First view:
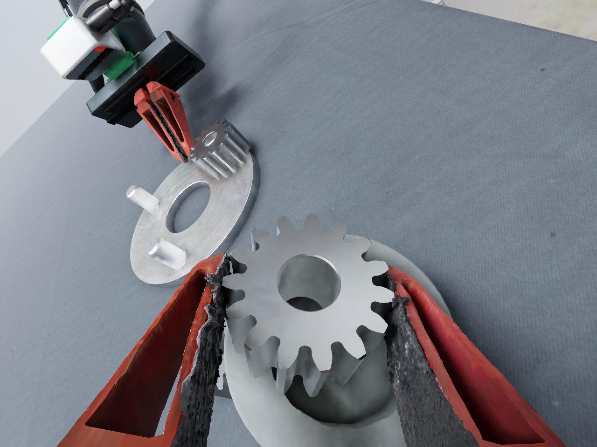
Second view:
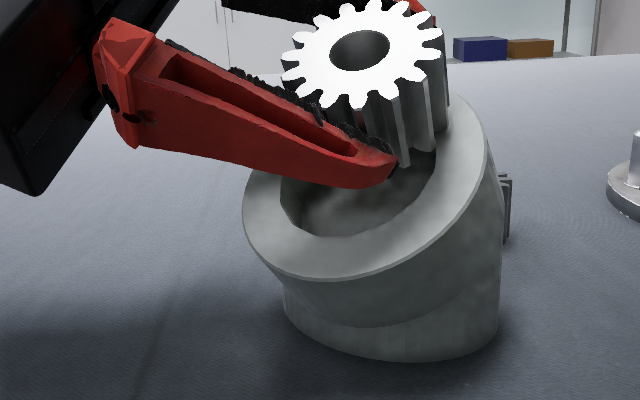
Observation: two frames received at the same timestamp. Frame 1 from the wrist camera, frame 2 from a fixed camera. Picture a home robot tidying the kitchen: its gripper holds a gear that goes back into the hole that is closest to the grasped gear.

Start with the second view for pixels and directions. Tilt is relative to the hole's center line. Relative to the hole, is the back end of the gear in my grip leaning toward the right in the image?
Yes
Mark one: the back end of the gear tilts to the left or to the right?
right
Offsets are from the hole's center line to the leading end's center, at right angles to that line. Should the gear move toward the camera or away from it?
toward
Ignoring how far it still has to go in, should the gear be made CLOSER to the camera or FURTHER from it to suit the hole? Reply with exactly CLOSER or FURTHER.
CLOSER
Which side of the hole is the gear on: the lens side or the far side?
the far side
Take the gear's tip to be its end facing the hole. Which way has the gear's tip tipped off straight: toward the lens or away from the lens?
Away from the lens, by 7°.
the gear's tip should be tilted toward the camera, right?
yes
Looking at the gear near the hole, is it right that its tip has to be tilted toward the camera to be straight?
Yes
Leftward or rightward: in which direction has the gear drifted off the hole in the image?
Rightward
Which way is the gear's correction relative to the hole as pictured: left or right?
Left
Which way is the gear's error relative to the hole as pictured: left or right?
Right
